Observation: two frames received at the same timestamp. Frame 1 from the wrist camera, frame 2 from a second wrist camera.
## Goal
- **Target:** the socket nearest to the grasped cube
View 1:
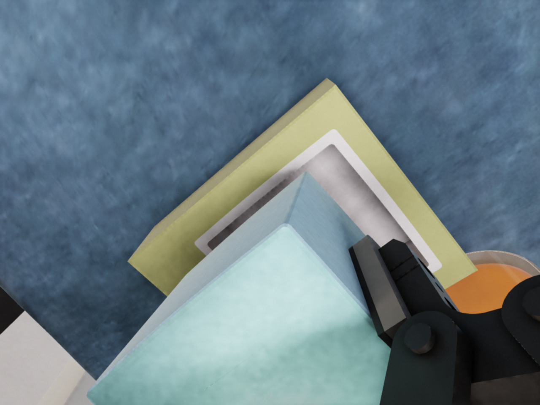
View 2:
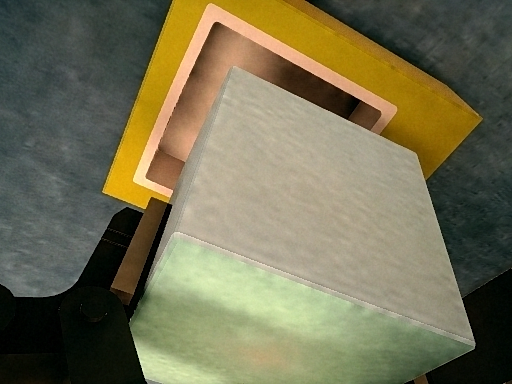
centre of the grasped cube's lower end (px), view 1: [299, 286]
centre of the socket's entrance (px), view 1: [317, 253]
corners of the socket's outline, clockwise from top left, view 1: [204, 243], [332, 141], [431, 264], [305, 341]
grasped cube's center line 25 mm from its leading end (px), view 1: [294, 320]
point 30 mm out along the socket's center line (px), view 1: [322, 294]
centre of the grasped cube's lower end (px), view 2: [279, 181]
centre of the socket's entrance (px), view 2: [256, 147]
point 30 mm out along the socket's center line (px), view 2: [255, 188]
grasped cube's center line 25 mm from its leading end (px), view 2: [275, 229]
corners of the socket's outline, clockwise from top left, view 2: [212, 18], [383, 112], [287, 238], [143, 178]
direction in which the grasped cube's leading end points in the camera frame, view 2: [0.10, -0.67, 0.73]
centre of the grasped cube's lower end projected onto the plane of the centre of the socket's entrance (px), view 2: [278, 159]
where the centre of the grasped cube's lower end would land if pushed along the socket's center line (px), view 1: [298, 265]
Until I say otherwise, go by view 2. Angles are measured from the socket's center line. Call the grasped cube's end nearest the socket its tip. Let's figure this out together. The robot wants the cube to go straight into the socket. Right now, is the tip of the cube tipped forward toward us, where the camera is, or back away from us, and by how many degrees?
Forward toward us, 7.7 degrees.
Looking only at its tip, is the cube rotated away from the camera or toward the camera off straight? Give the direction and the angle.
Toward the camera, 7.7°
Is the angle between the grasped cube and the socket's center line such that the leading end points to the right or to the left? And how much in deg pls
5.3° right
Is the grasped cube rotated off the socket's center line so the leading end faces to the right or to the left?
right
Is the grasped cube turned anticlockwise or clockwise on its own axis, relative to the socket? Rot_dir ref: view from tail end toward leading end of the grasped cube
anticlockwise
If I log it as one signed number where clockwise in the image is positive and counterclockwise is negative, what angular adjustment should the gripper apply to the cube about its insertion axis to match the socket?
2.5°
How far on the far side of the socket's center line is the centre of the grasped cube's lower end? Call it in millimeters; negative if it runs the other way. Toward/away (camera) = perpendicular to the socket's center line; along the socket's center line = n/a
5.8
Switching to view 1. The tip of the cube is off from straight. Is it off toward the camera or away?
away
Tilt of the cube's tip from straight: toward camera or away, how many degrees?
Away, 8.1°
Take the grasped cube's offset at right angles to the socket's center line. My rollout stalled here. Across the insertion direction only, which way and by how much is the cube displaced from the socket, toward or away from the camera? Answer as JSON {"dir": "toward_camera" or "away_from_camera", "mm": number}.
{"dir": "away_from_camera", "mm": 5.4}
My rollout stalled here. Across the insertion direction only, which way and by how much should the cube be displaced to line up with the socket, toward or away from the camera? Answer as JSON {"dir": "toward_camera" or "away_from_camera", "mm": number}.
{"dir": "toward_camera", "mm": 5.4}
